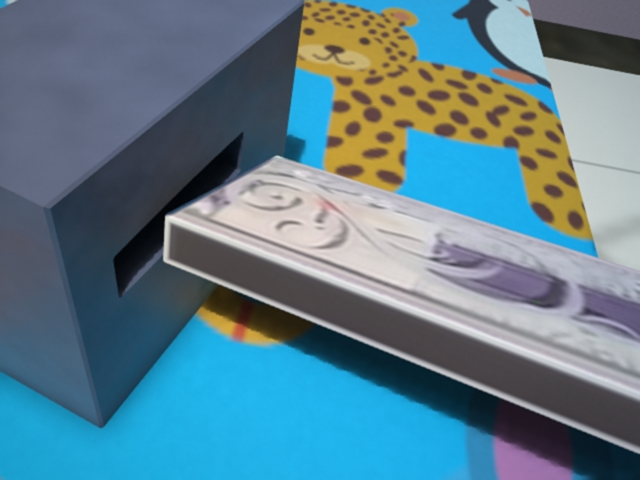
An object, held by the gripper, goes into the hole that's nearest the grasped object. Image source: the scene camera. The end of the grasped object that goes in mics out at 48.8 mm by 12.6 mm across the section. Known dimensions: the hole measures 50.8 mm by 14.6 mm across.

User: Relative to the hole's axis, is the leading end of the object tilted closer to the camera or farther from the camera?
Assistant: Farther
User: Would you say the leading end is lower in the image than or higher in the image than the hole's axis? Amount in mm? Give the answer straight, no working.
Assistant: 5 mm higher
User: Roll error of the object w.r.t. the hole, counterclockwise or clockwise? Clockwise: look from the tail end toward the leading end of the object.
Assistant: Clockwise
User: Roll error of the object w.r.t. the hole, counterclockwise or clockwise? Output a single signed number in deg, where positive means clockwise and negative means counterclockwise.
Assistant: 17.7
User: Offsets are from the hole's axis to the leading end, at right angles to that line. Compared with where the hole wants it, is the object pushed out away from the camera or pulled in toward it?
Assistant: Pushed out
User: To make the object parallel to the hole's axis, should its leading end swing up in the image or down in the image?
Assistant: Up
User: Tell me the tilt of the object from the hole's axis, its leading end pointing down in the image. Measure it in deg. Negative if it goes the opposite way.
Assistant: 4.4
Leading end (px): [225, 201]
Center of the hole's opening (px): [186, 208]
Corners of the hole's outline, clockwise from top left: [112, 256], [243, 129], [240, 172], [119, 300]
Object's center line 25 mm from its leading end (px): [318, 234]
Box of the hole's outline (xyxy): [112, 129, 243, 300]
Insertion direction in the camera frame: [-0.89, -0.41, 0.20]
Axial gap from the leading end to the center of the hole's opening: 6 mm
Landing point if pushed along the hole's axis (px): [204, 192]
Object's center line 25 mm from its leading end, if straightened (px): [318, 244]
